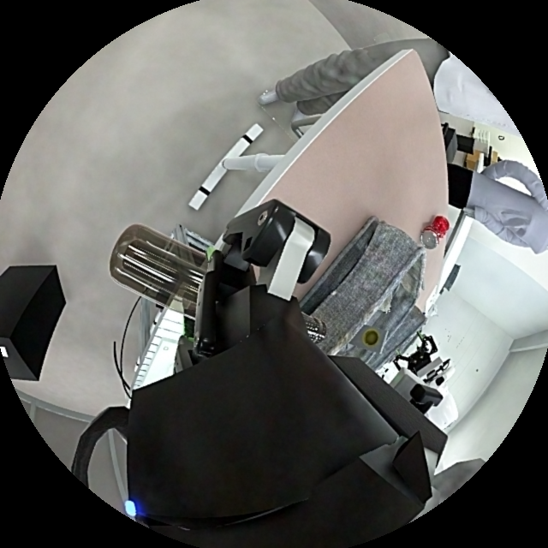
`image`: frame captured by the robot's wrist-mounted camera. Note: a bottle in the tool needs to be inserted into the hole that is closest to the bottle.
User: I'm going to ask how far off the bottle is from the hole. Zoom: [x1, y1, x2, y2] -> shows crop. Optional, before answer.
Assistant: [280, 300, 390, 410]
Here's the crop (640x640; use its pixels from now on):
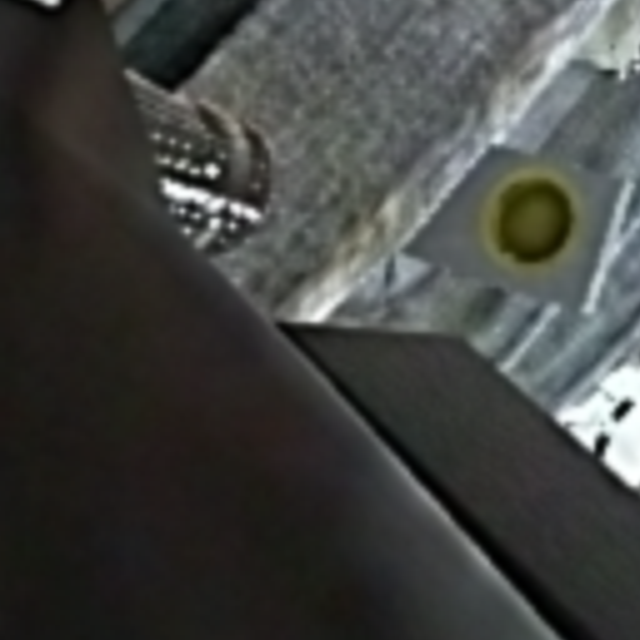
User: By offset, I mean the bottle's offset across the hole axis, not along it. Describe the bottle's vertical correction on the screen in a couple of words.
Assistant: Move it up
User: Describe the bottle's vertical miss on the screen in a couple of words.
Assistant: Too far down
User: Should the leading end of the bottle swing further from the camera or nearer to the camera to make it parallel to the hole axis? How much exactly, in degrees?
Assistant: Hard to tell from this view: somewhere between 18 degrees nearer and 32 degrees further. A closer look or another angle would help.
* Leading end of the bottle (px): x=230, y=192
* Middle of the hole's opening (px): x=531, y=220
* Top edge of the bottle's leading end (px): x=251, y=124
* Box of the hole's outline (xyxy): [490, 177, 572, 263]
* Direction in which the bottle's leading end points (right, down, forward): [0.85, 0.40, 0.33]
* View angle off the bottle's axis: 52 degrees
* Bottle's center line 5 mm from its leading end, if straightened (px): x=215, y=190
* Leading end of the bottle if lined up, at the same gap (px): x=240, y=153
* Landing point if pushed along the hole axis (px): x=526, y=242
